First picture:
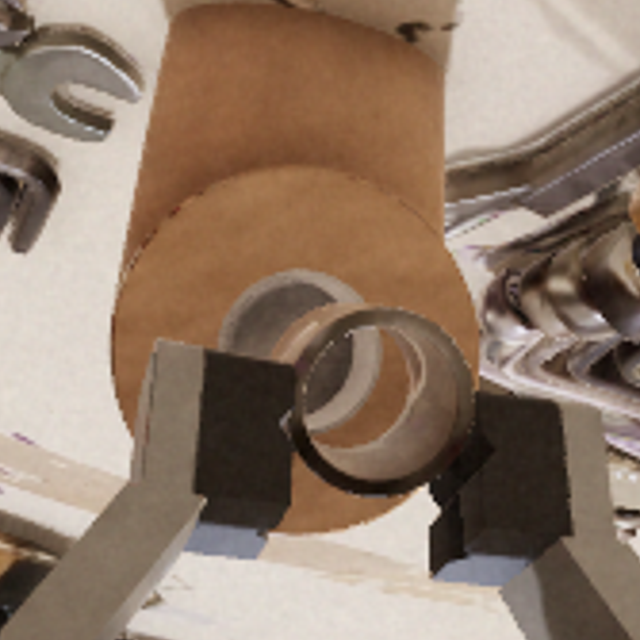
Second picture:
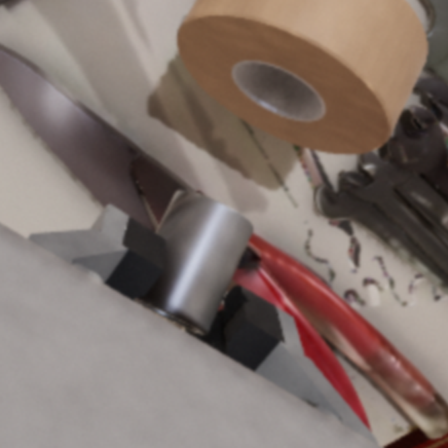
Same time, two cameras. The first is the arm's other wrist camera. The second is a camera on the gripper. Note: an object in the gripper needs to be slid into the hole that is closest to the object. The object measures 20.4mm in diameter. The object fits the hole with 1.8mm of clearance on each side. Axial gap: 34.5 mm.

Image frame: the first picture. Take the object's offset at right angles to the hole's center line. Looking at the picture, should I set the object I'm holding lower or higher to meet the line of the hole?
higher
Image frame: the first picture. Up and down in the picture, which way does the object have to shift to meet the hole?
Up
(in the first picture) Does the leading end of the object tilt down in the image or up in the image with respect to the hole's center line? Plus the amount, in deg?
Up, 1°
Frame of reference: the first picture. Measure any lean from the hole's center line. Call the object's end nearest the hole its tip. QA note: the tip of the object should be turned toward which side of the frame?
Left
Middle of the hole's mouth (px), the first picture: (300,353)
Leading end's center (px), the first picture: (345,383)
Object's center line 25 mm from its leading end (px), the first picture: (379,402)
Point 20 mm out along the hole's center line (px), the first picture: (324,360)
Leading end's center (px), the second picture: (214,209)
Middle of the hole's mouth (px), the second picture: (277,92)
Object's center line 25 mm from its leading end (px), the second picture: (168,309)
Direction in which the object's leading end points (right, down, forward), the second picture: [0.43, -0.87, 0.25]
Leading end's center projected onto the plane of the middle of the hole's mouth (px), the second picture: (280,89)
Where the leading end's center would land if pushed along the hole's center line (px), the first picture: (300,366)
